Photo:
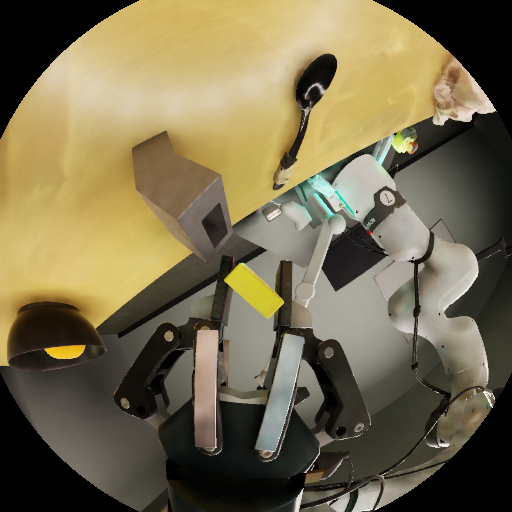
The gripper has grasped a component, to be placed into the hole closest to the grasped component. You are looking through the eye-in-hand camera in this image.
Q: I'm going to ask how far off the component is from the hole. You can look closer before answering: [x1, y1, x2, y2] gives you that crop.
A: [170, 180, 350, 360]
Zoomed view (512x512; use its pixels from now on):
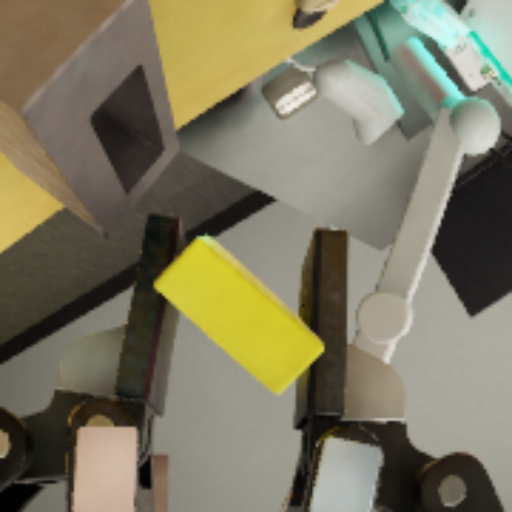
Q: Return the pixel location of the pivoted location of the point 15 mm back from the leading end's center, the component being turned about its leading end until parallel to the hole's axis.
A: (248, 299)
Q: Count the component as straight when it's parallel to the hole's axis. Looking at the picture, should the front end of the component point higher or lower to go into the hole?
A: lower
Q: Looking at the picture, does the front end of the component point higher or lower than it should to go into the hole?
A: higher
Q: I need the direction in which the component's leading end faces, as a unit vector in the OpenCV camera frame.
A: [-0.73, -0.68, 0.05]
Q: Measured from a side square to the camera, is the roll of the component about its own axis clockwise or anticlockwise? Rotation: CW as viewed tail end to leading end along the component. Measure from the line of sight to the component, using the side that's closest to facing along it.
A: anticlockwise
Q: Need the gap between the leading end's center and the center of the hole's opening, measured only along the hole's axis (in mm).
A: 21.1
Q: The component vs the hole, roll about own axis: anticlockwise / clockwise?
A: anticlockwise
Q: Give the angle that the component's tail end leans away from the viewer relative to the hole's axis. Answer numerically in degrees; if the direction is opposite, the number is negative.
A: 8
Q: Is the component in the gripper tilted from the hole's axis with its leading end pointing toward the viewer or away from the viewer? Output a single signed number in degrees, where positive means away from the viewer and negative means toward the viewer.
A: -8
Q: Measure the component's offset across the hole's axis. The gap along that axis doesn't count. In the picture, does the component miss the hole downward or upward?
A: It misses downward in the picture.
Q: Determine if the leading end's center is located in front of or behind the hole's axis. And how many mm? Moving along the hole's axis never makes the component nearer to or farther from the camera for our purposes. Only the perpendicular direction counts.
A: 3.9 mm behind
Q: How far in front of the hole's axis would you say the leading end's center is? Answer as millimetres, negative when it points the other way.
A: -3.9
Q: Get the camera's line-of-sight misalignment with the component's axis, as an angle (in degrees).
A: 85
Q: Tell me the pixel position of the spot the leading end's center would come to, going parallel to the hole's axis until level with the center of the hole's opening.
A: (101, 196)
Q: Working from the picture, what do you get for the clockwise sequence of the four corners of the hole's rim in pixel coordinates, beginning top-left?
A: (141, 60), (165, 149), (127, 196), (88, 118)
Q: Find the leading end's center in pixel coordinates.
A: (183, 255)
